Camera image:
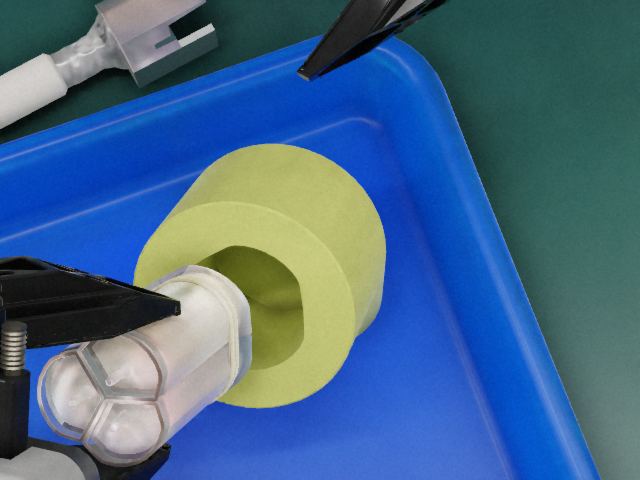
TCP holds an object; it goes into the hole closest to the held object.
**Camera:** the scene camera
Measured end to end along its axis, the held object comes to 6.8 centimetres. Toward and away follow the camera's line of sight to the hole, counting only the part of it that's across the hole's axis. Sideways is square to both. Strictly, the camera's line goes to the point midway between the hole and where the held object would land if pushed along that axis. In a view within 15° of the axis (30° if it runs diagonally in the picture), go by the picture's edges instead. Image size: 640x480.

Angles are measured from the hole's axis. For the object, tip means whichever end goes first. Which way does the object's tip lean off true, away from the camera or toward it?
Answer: Away
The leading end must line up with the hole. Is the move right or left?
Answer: right
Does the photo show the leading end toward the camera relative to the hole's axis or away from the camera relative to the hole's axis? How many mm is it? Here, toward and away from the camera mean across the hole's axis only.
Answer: 9.8 mm away
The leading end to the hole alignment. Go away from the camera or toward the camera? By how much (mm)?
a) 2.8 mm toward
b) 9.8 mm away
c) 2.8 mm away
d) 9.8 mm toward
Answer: d
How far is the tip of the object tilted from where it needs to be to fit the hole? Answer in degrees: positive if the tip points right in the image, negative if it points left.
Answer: +8°
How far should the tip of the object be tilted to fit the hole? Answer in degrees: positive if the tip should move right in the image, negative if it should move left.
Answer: -8°
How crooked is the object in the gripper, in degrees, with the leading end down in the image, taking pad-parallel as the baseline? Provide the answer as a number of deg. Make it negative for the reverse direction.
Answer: 0
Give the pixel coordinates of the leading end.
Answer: (192, 331)
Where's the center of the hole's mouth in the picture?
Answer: (241, 308)
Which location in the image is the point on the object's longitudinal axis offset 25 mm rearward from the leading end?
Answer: (161, 355)
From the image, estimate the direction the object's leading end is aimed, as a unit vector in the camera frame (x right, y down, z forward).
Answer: [0.26, -0.20, 0.95]
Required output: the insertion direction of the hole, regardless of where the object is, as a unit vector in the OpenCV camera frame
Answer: [0.23, -0.41, 0.88]
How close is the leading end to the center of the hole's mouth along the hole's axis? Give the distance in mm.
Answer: 8.5 mm
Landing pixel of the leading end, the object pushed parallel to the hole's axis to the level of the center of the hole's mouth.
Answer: (201, 317)
